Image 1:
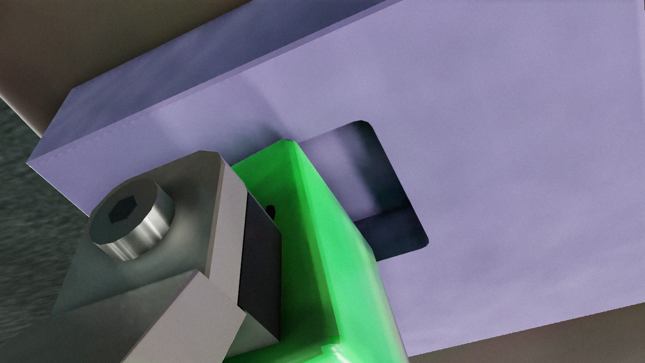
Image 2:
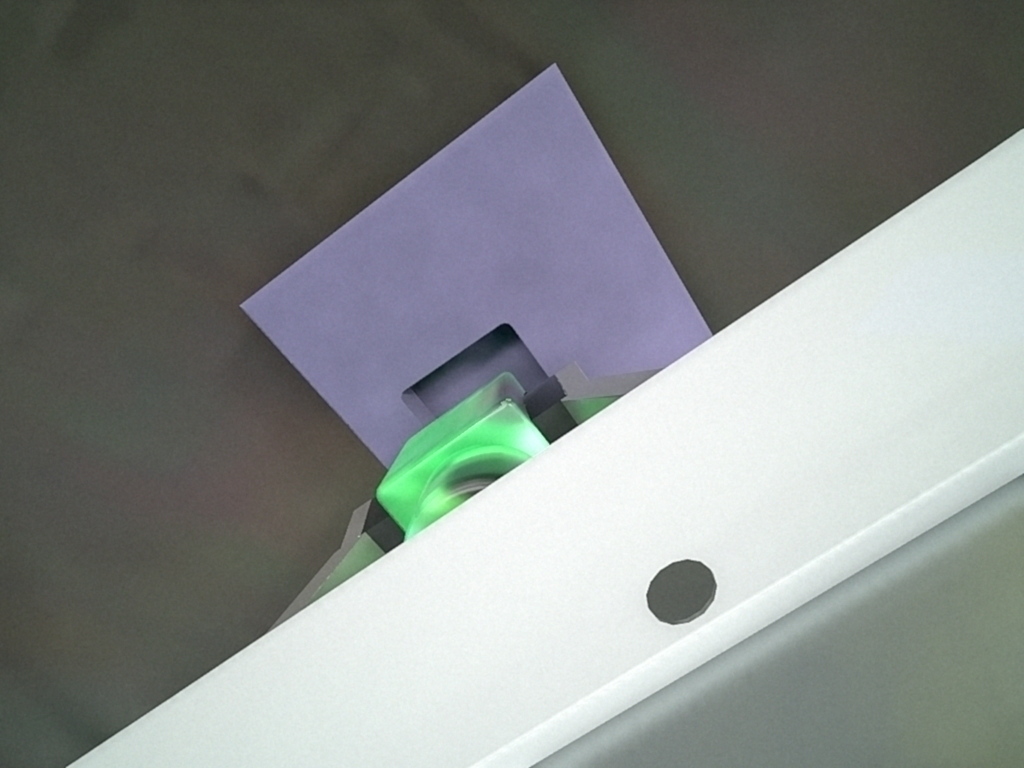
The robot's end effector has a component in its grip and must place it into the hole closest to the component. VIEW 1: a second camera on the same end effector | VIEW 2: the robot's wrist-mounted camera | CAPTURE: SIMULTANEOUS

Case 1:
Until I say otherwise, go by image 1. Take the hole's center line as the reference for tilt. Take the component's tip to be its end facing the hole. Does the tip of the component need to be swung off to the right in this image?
Yes.

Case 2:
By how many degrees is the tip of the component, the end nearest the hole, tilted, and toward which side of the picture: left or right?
10° to the left

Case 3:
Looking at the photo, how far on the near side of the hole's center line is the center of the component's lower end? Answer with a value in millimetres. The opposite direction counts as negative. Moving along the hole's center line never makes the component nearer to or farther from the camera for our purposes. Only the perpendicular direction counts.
0.3

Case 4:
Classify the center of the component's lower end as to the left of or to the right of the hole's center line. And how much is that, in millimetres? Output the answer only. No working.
10.4 mm left

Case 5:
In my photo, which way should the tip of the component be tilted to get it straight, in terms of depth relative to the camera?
Toward the camera

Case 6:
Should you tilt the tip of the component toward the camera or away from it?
toward

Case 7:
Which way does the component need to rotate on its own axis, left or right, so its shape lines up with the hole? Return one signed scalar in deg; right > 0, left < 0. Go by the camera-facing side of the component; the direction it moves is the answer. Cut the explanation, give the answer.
1

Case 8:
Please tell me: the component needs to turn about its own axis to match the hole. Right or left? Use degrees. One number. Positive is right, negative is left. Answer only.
1
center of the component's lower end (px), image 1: [253, 239]
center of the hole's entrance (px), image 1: [315, 217]
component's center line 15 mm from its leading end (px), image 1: [262, 313]
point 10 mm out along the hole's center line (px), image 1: [315, 262]
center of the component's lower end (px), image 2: [494, 455]
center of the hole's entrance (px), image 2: [491, 408]
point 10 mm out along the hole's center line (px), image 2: [492, 424]
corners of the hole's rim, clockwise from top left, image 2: [397, 395], [506, 318], [580, 420], [477, 488]
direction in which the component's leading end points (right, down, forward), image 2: [-0.02, -0.18, 0.98]
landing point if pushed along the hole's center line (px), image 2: [493, 445]
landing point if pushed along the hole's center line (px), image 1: [256, 213]
